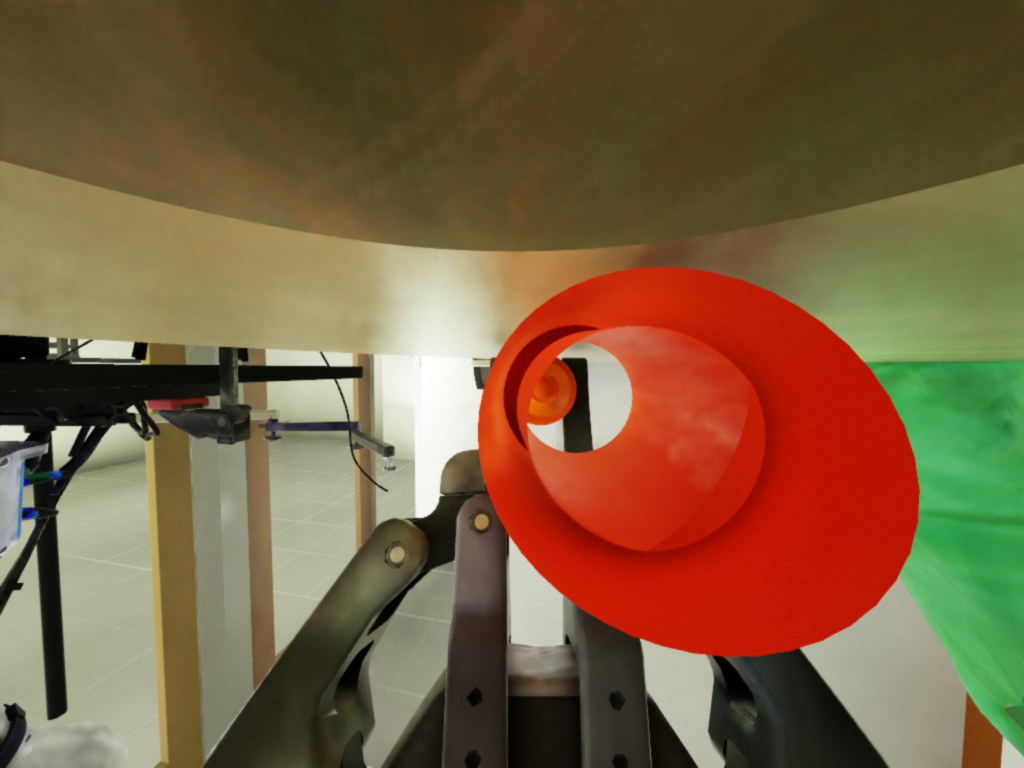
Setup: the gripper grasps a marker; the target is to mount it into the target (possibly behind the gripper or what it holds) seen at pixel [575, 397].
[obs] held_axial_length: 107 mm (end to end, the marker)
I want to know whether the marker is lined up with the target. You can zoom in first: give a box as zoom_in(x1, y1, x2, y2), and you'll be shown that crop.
zoom_in(440, 320, 720, 600)
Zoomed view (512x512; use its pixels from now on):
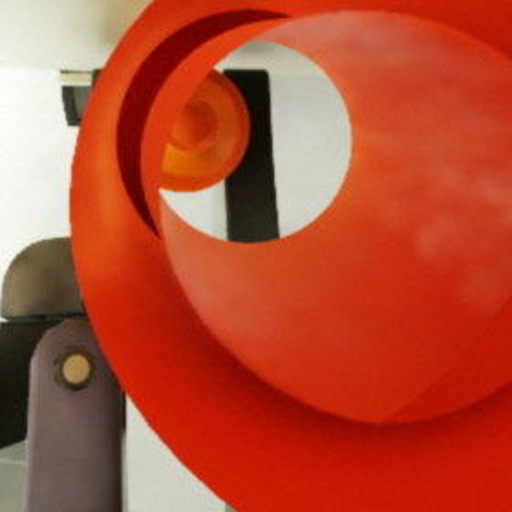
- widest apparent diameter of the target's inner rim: 205 px
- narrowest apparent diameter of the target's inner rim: 200 px
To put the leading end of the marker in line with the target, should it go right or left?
right
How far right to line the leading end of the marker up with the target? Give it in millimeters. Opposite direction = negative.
2.1
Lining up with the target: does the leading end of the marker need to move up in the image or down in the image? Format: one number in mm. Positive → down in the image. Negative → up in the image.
-0.1
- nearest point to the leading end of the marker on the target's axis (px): (213, 122)
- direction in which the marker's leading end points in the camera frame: [-0.03, -0.03, -1.00]
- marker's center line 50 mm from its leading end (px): (174, 129)
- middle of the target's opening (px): (247, 142)
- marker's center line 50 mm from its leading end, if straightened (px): (178, 109)
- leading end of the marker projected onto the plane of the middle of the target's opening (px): (212, 144)
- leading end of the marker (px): (192, 123)
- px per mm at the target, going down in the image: 16.6
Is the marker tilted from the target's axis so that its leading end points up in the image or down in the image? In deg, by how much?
up, 4°
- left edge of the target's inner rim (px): (145, 141)
